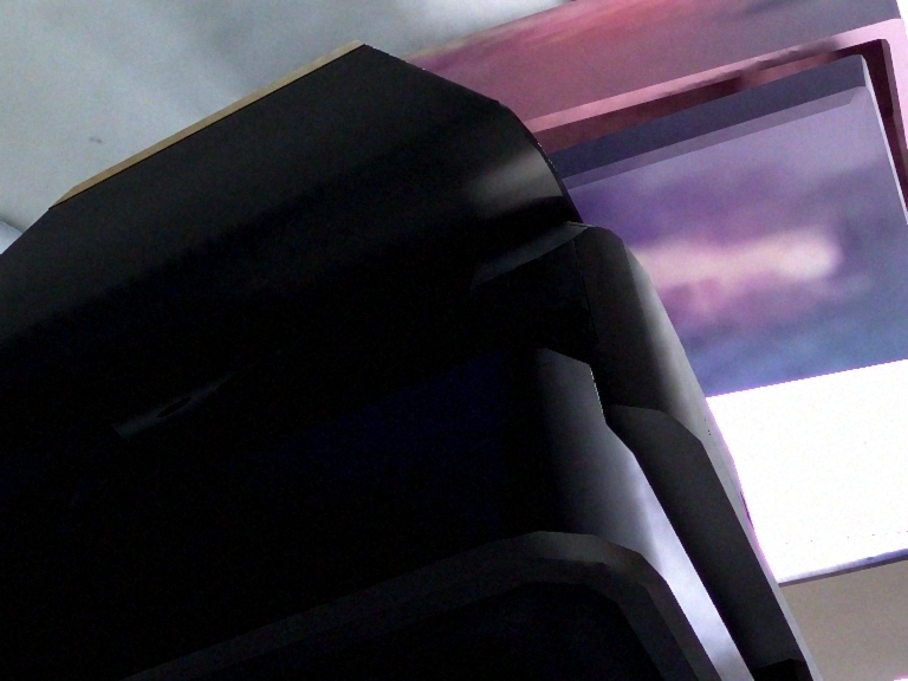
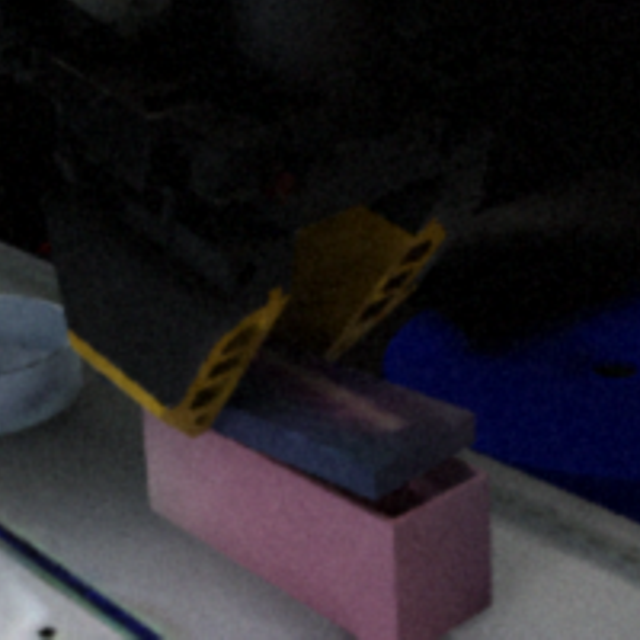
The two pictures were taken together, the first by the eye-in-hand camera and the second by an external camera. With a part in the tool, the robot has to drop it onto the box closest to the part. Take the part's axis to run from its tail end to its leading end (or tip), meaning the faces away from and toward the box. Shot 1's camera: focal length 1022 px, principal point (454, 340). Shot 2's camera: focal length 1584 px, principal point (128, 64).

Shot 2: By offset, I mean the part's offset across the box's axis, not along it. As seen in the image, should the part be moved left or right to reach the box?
Right
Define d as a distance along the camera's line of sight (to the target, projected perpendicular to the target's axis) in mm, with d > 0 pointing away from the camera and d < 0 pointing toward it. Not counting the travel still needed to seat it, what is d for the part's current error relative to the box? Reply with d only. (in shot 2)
0.6
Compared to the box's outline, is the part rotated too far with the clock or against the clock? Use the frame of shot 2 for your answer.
against
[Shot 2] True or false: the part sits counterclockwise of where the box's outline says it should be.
True.
